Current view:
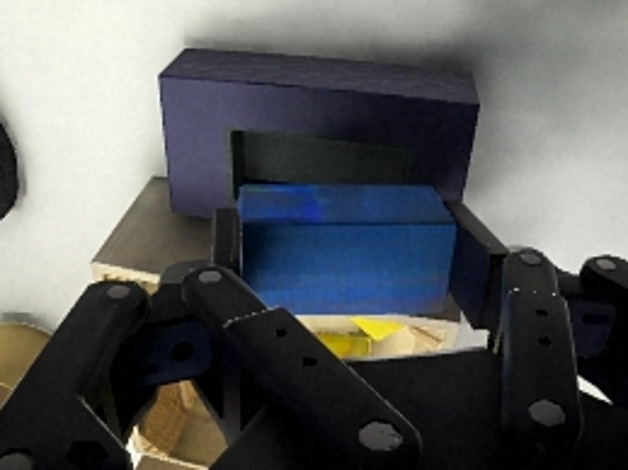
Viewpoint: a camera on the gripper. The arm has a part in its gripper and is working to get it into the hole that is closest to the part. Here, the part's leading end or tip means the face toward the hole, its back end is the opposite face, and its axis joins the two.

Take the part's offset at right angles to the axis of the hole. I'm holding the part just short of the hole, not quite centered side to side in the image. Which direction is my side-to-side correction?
Leftward.
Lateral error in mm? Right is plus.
10.8 mm
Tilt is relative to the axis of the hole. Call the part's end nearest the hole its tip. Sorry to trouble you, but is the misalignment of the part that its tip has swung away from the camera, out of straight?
Yes
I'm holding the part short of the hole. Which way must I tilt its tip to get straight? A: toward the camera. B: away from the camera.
A
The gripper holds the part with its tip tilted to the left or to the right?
The tip is tilted to the left.
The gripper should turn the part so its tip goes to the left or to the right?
So the tip goes to the right.
